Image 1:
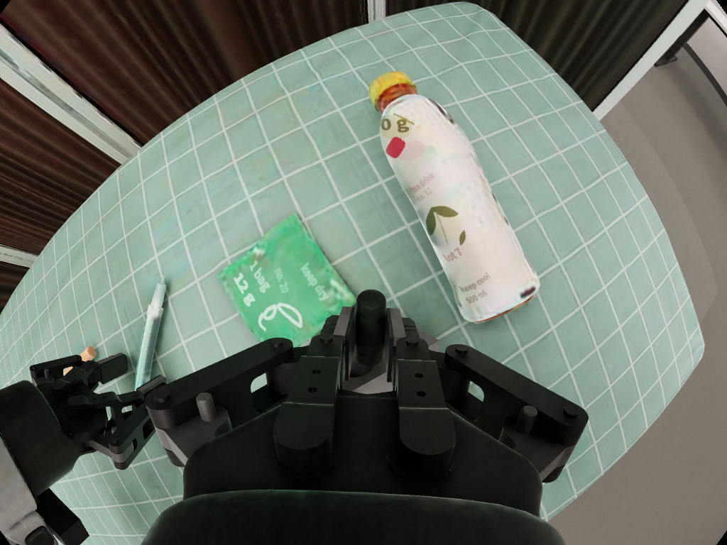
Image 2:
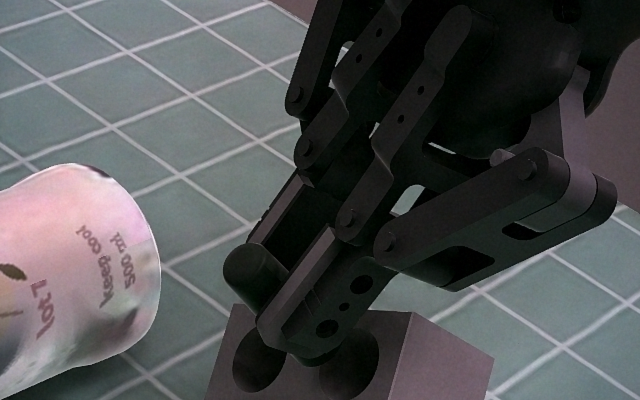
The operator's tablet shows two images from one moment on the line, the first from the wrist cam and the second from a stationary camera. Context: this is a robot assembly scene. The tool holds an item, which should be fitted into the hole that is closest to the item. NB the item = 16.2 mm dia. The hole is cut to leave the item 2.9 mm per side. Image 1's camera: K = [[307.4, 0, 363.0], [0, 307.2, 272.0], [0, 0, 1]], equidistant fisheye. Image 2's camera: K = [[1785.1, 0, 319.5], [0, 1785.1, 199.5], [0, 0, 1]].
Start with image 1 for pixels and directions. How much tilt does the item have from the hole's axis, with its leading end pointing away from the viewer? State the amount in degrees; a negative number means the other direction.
13
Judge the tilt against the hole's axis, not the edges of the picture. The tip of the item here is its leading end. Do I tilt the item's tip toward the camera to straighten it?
Yes.
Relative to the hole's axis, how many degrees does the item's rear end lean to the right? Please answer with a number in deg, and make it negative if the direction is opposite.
1
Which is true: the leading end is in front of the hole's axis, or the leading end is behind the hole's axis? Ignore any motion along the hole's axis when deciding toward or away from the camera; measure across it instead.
behind
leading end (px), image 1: [369, 354]
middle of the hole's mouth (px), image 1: [354, 364]
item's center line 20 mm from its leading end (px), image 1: [370, 330]
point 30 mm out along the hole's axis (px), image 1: [352, 319]
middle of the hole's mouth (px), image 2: [348, 364]
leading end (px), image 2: [318, 342]
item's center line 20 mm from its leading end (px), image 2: [283, 305]
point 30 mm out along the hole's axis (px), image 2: [278, 327]
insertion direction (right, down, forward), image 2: [0.65, 0.40, 0.65]
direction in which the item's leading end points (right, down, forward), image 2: [0.48, 0.56, 0.67]
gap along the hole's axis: 6.0 mm
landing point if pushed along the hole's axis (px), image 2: [332, 349]
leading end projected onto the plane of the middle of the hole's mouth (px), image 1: [369, 362]
